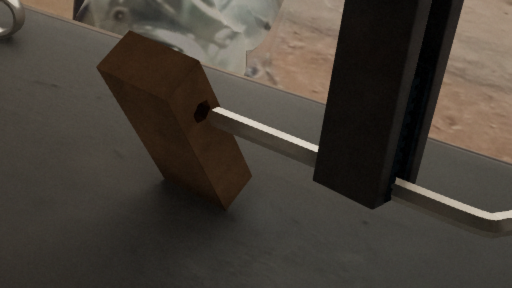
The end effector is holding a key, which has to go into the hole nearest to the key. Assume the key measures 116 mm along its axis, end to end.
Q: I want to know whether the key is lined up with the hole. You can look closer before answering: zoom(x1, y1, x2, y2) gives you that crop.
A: zoom(150, 60, 280, 190)
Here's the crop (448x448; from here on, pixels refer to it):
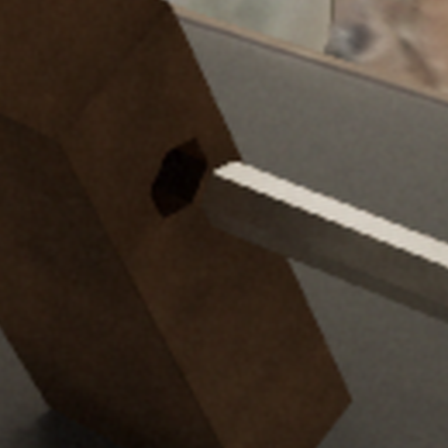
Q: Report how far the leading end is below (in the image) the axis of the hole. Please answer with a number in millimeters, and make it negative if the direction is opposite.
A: 0
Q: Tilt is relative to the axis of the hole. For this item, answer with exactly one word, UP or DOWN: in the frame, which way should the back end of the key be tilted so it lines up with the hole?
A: DOWN
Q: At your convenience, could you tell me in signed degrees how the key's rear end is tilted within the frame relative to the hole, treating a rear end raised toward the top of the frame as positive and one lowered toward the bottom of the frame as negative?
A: +2°
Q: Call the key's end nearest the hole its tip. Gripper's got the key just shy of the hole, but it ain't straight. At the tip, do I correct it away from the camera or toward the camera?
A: Toward
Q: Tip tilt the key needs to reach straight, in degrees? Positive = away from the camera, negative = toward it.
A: -5°
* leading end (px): (224, 193)
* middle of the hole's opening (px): (179, 178)
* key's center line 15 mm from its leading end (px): (332, 238)
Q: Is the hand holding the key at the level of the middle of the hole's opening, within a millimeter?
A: no
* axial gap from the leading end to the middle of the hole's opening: 6 mm
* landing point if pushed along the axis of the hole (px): (182, 174)
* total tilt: 5°
